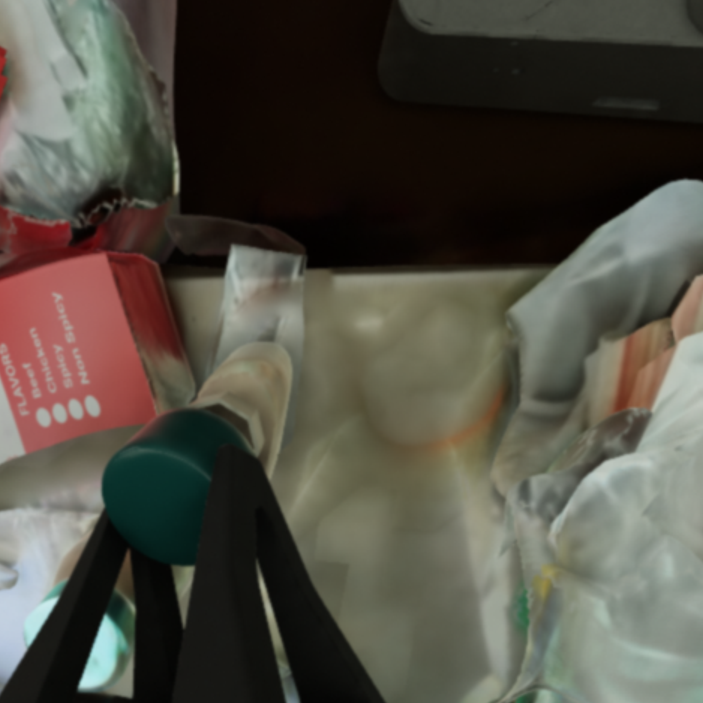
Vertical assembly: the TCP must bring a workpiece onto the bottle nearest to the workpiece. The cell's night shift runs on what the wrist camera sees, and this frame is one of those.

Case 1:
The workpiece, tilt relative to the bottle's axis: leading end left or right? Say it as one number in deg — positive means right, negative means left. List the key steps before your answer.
Leading end at (196, 467)
20 mm back along its center line: (165, 507)
If it were straight, that would be at (178, 489)
The difference has a component of 14.2 px left
At about 4.03 px/mm, that's 14.2 / 4.03 = 3.5 mm
Its back end leans asin(3.5 / 20) = 10° that way, so its leading end points right
Answer: +10

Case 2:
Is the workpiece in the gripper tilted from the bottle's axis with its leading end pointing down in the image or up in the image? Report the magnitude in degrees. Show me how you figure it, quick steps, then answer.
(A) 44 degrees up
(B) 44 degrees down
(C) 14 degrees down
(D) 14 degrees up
Leading end at (196, 467)
20 mm back along its center line: (165, 507)
If it were straight, that would be at (178, 489)
The difference has a component of 19.6 px down in the image
At about 3.92 px/mm, that's 19.6 / 3.92 = 5.0 mm
Its back end leans asin(5.0 / 20) = 14° that way, so its leading end points up in the image
Answer: D

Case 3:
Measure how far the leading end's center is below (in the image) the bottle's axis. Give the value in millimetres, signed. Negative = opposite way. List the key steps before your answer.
Leading end at (196, 467), bottle at (213, 445)
Gap along the axis ≈ 26.3 mm
Pushed straight on, it lands at (213, 445)
Its miss has a component of 0.8 px down in the image
Scale that way ≈ 3.03 px/mm
Offset = 0.8 / 3.03 = 0.3 mm
Answer: +0.3

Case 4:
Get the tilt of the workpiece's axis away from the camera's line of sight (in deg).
38 degrees
